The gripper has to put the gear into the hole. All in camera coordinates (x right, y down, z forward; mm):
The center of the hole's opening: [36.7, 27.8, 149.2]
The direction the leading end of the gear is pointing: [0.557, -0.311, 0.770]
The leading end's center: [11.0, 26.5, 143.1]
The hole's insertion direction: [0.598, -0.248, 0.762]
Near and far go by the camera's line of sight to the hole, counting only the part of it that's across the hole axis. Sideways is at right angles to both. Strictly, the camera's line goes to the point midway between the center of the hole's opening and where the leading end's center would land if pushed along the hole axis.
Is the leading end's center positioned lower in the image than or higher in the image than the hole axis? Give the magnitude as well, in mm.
15 mm higher

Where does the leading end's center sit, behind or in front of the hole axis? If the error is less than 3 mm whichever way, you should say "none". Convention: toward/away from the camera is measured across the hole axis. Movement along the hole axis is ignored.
Behind

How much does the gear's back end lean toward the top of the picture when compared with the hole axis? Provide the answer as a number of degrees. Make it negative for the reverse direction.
-4
